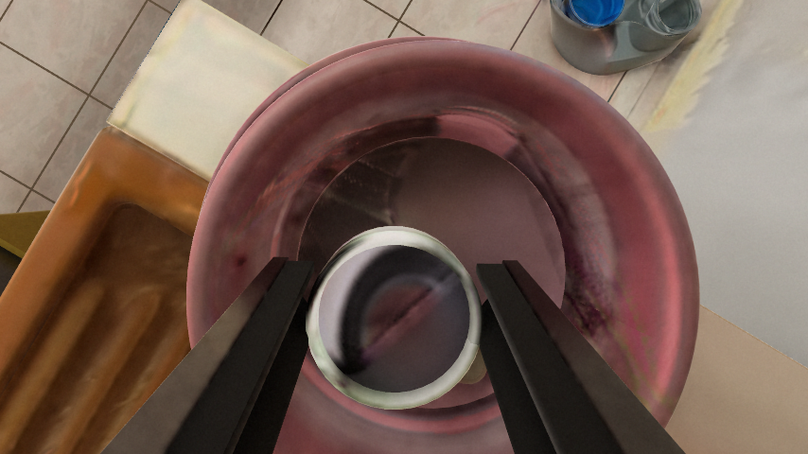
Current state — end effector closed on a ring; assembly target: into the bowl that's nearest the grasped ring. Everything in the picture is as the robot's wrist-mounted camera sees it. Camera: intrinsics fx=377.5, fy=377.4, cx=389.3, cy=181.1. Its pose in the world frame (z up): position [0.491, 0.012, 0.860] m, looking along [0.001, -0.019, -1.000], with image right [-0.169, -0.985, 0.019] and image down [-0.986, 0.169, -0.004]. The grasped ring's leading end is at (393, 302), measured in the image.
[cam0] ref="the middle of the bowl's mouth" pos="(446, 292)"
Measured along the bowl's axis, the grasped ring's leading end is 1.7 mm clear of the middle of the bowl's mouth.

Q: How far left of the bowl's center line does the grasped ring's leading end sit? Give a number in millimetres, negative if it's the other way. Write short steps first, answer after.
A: Leading end at (393, 302), bowl at (446, 292)
Gap along the axis ≈ 1.7 mm
Pushed straight in, it lands at (393, 300)
Its miss has a component of 52.5 px left
Scale that way ≈ 3.16 px/mm
Offset = 52.5 / 3.16 = 16.6 mm
So: +16.6
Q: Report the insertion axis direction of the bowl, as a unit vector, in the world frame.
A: [0.00, 0.00, -1.00]
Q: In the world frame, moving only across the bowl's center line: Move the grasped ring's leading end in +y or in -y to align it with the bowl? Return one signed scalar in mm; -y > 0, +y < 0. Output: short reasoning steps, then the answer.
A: Move right ≈ 16.6 mm, along [0.15, -0.99, 0.00]
Move away from the camera ≈ 2.8 mm, along [-0.99, -0.15, 0.00]
y: 16.6 × -0.99 + 2.8 × -0.15 = -16.9 mm
So: +16.9
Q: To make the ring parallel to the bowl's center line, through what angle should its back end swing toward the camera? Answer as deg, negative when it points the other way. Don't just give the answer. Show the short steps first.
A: Leading end at (393, 302)
10 mm back along its center line: (394, 314)
If it were straight, that would be at (394, 313)
The difference has a component of 0.5 px away from the camera
At about 3.5 px/mm, that's 0.5 / 3.5 = 0.1 mm
Its back end leans asin(0.1 / 10) = 1° that way, so its leading end points toward the camera
So: +1
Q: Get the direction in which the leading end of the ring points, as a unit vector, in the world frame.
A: [0.02, -0.02, -1.00]
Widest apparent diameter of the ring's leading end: 154 px
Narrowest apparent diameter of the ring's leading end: 152 px
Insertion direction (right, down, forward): [-0.02, 0.00, 1.00]
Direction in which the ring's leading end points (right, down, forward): [0.00, -0.02, 1.00]
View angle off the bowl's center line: 19°
